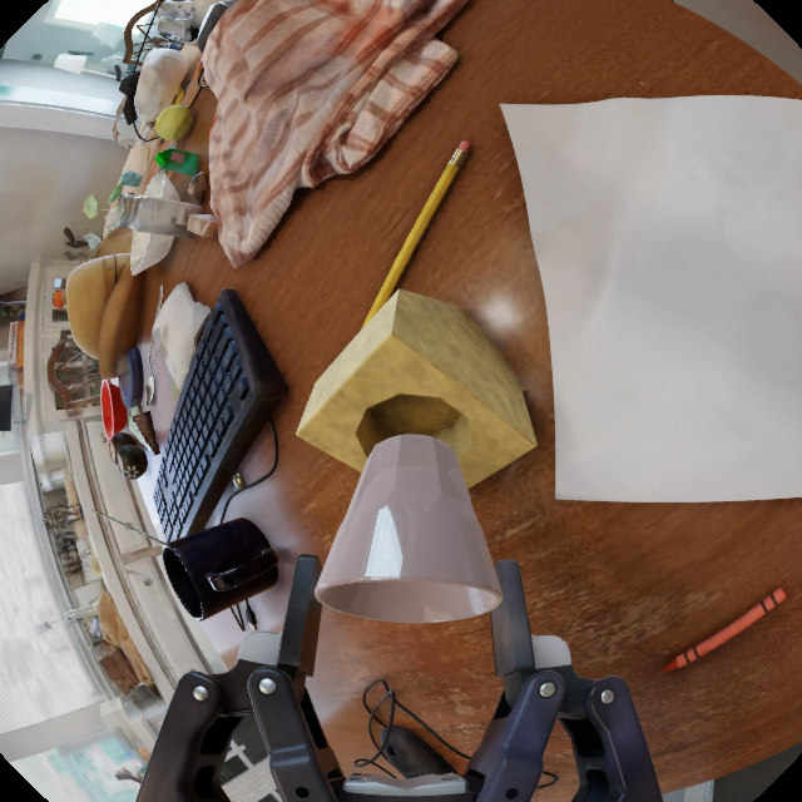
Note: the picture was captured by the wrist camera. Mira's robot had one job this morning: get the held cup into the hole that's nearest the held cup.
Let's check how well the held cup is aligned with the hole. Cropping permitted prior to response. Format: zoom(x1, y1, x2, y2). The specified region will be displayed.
zoom(220, 230, 610, 620)
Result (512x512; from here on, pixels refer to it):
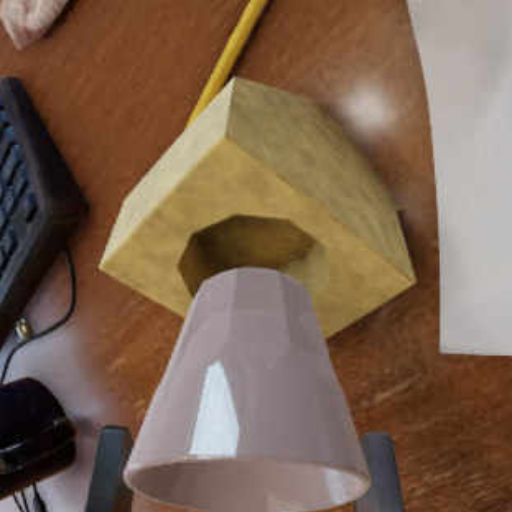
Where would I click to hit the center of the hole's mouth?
(254, 273)
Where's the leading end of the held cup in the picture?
(252, 303)
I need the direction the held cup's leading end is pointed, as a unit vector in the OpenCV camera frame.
[0.04, -0.70, 0.71]
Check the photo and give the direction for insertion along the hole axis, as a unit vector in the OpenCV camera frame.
[0.06, -0.64, 0.76]
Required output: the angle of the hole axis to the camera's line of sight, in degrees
46.0
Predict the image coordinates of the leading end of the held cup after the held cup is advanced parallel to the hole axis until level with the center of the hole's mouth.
(254, 278)
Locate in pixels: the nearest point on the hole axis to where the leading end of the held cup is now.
(252, 298)
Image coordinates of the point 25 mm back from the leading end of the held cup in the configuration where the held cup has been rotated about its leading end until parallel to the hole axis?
(249, 374)
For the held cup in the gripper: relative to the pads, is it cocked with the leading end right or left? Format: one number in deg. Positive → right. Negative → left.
1.0
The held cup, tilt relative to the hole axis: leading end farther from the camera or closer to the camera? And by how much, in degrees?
4.7° closer
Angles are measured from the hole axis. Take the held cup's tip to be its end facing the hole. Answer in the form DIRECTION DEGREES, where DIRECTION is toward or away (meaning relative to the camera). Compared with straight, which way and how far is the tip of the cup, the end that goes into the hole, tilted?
toward 4.7
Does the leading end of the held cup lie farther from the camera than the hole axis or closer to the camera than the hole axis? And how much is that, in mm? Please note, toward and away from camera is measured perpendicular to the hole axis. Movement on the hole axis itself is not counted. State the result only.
2.0 mm farther
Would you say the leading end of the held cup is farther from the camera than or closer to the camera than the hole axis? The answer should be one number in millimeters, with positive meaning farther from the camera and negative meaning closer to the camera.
2.0
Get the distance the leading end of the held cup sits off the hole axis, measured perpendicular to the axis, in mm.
2.0
